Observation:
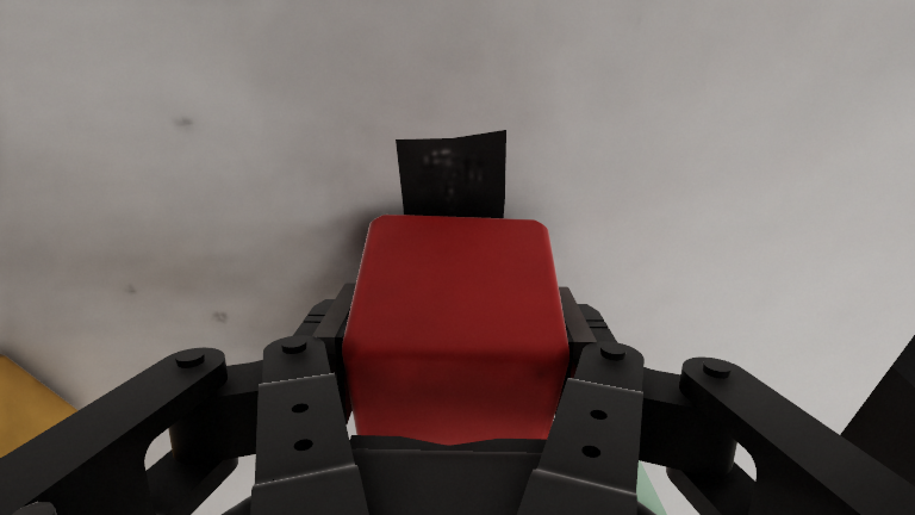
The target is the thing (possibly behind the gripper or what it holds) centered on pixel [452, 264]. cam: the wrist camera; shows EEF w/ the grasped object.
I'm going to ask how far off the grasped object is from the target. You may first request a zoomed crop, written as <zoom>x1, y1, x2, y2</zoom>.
<zoom>260, 85, 690, 515</zoom>
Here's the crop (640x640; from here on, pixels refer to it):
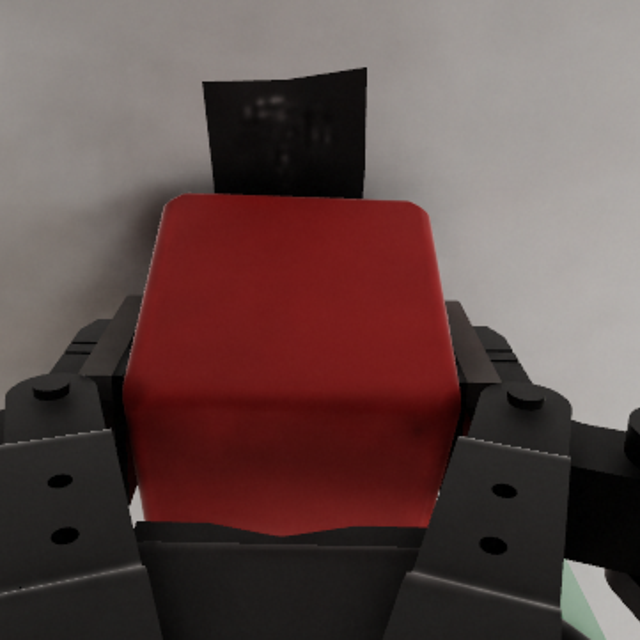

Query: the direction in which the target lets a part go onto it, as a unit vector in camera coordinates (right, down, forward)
[-0.17, -0.59, 0.79]

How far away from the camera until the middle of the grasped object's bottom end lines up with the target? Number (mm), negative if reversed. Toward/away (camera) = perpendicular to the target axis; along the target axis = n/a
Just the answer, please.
0.5

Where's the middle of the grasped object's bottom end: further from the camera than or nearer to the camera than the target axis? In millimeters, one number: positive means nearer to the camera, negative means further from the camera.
0.5

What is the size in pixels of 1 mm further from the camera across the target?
3.8

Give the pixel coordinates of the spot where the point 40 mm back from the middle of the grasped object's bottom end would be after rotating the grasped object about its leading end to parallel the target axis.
(335, 438)

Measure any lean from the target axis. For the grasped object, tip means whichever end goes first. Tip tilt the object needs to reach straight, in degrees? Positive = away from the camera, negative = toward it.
+3°

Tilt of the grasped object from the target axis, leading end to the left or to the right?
right

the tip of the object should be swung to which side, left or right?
left

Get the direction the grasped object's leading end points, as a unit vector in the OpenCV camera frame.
[0.02, -0.66, 0.75]

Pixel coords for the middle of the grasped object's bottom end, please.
(293, 285)

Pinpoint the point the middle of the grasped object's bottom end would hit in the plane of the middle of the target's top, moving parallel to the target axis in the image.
(288, 265)

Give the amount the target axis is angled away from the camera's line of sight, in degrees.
38°

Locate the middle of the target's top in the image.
(287, 268)

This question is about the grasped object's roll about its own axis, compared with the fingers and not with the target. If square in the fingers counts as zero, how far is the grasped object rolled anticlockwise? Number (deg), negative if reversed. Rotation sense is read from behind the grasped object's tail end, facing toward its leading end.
-1
